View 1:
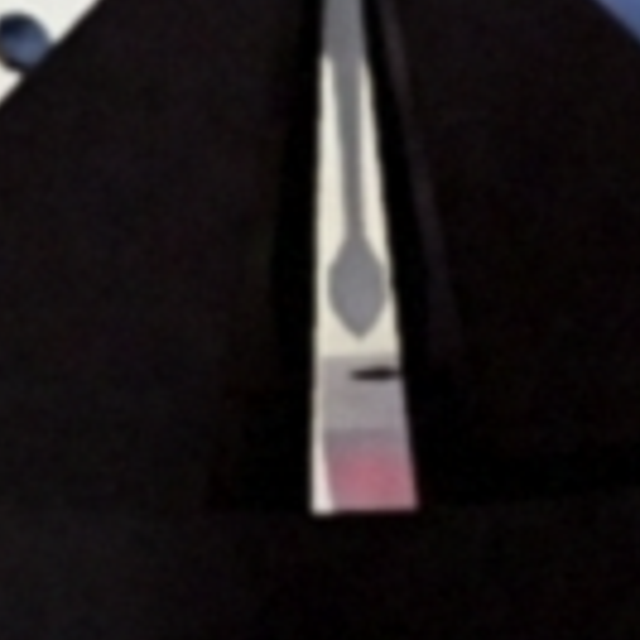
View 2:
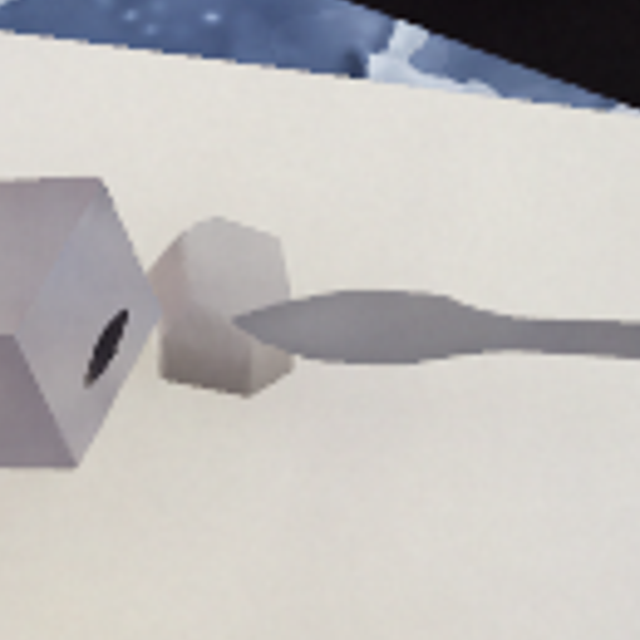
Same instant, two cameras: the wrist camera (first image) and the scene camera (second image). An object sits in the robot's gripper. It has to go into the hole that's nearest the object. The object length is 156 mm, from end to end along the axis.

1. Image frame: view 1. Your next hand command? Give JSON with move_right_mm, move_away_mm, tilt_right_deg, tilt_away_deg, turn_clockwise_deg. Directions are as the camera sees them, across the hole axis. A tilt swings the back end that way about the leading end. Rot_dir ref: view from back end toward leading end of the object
{"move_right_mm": 2.0, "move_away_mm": 0.6, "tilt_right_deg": -1, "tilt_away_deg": -4, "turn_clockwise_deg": 0}
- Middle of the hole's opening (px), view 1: (378, 374)
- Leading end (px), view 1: (360, 340)
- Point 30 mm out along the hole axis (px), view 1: (369, 240)
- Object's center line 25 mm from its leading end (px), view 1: (353, 210)
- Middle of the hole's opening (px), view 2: (106, 347)
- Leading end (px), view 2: (232, 319)
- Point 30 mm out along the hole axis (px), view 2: (496, 343)
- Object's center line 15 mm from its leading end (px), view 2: (432, 331)
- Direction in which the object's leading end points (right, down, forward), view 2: [-0.82, -0.12, 0.57]
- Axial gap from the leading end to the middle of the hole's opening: 10 mm
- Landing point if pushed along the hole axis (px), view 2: (113, 321)
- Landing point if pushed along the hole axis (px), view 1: (363, 378)
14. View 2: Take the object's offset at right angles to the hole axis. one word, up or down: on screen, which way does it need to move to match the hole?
down
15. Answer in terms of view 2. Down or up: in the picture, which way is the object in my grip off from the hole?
up
